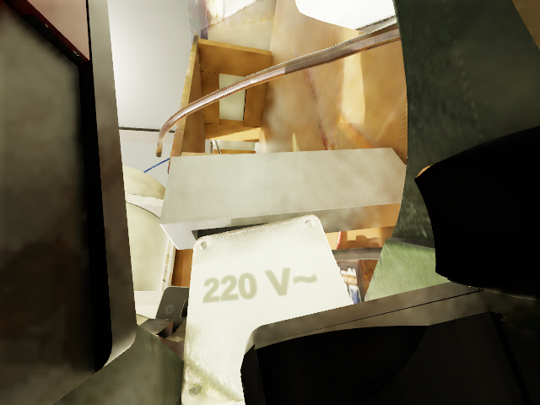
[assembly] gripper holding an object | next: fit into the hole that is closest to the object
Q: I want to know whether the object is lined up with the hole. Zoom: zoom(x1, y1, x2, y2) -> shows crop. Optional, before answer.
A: zoom(130, 110, 400, 380)
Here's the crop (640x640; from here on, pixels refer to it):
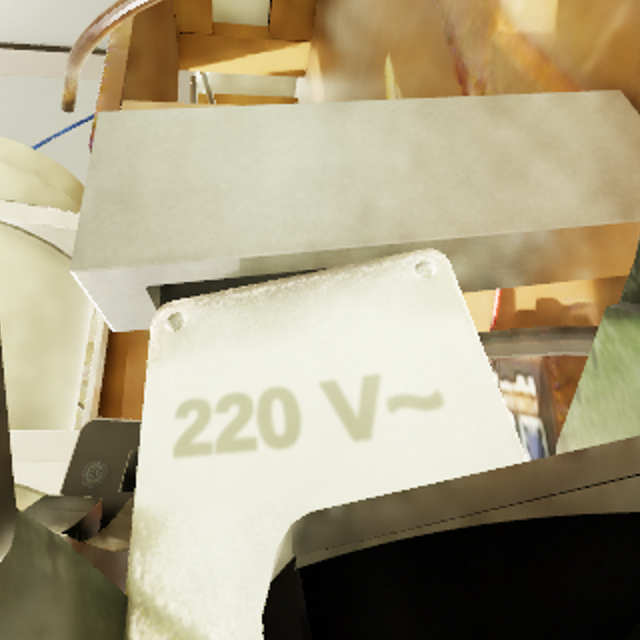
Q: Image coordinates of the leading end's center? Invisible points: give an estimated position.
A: (302, 288)
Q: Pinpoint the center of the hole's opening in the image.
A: (303, 286)
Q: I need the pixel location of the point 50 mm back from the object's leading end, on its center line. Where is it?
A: (330, 485)
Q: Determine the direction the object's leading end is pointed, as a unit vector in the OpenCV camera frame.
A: [-0.16, -0.75, 0.64]
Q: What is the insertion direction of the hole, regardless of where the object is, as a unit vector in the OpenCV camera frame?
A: [-0.16, -0.80, 0.58]
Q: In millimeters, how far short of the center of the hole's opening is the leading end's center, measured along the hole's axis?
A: 1 mm
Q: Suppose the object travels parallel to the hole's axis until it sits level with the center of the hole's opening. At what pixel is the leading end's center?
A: (301, 283)
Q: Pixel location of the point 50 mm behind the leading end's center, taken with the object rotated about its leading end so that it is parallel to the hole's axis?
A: (330, 488)
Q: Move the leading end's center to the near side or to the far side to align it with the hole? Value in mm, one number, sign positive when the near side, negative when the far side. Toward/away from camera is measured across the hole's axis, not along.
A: -2
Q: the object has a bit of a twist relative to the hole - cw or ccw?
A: ccw
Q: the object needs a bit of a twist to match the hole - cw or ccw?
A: cw
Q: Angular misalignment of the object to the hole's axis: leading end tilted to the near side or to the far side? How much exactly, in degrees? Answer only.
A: Far side, 5 degrees
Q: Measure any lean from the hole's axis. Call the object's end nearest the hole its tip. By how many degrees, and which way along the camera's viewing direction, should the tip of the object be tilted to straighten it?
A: 5° toward the camera
